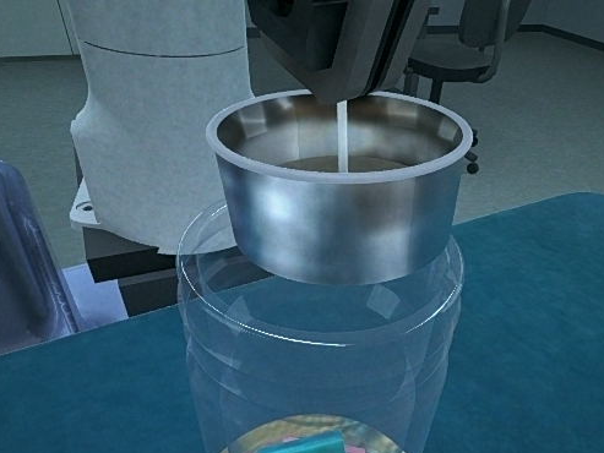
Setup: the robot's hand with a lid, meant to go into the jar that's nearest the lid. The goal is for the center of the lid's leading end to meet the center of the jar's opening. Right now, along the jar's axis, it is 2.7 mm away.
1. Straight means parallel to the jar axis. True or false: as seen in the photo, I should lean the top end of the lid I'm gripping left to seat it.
False
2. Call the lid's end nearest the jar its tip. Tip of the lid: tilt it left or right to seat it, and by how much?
Left by 4°
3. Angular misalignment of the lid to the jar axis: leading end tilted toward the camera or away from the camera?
toward
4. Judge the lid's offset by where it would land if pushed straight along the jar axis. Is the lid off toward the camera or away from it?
away
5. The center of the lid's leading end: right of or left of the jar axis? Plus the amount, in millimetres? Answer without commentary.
right, 3.4 mm
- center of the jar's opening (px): (327, 242)
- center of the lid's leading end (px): (344, 222)
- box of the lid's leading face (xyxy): [233, 178, 450, 286]
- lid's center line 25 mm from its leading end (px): (342, 106)
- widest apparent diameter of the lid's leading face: 217 px
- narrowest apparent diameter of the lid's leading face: 108 px
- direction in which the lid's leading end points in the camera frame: [-0.04, 0.79, 0.61]
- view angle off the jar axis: 56 deg
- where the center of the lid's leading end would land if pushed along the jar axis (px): (343, 232)
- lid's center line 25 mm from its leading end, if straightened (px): (352, 109)
